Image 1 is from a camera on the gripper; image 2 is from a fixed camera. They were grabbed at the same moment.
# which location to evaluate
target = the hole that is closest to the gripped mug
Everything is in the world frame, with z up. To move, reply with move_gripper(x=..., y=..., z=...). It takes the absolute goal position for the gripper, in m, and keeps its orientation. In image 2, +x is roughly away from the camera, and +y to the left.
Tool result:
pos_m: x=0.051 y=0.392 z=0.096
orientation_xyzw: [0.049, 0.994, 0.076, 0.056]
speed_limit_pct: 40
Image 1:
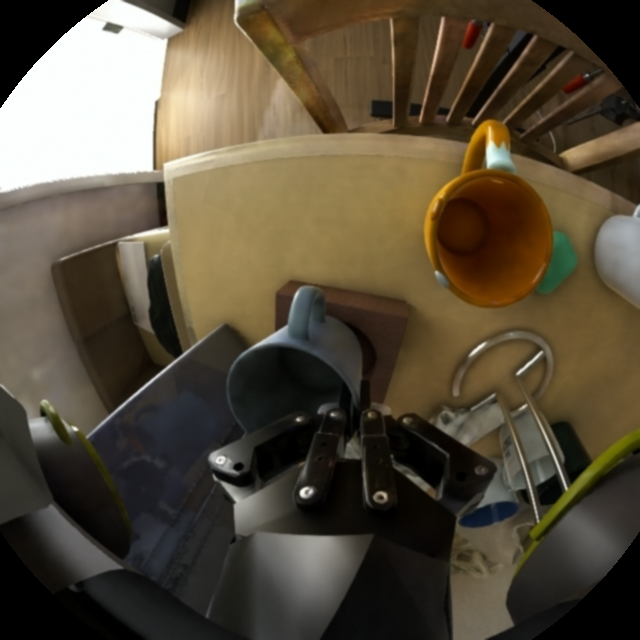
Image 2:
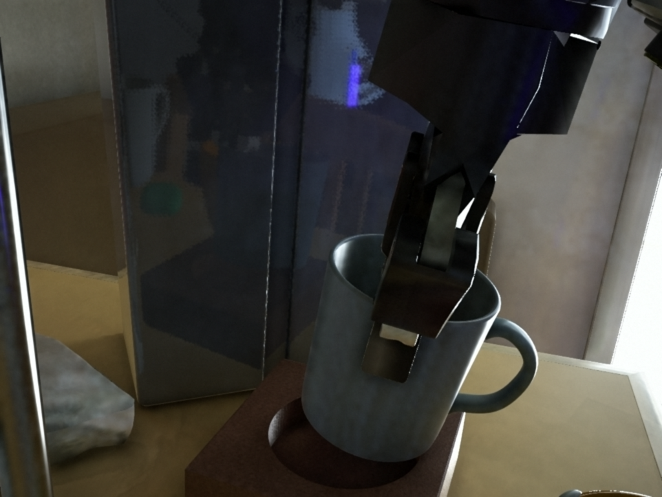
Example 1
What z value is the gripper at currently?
0.096
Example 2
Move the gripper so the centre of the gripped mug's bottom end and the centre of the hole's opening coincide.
move_gripper(x=0.043, y=0.404, z=0.084)
